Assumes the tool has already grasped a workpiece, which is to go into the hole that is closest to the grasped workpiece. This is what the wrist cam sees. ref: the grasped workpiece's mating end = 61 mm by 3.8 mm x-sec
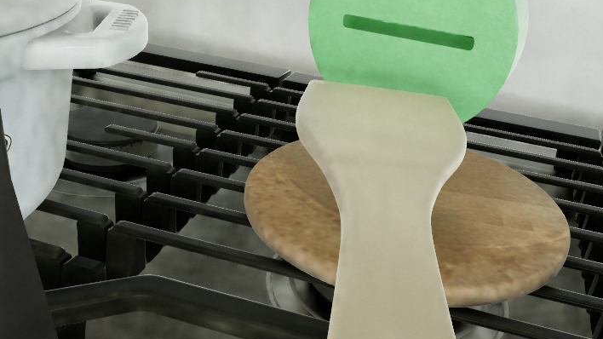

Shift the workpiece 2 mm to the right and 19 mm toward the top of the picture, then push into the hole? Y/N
No. Swing the workpiece's tail end 20.3° to the left, pivoting on its leading end. Then make that move, and push it straight in.

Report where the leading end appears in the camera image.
x=378, y=90

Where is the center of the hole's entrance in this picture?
x=406, y=31

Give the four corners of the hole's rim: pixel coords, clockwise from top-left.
x=343, y=13, x=475, y=37, x=472, y=51, x=342, y=26

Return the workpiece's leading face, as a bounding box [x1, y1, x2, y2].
[315, 78, 441, 101]

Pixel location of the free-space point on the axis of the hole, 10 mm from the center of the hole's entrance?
x=399, y=35

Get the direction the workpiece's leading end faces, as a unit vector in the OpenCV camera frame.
[0.06, -0.35, 0.94]

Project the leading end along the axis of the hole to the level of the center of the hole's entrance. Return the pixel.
x=401, y=72

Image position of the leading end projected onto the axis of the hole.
x=383, y=45
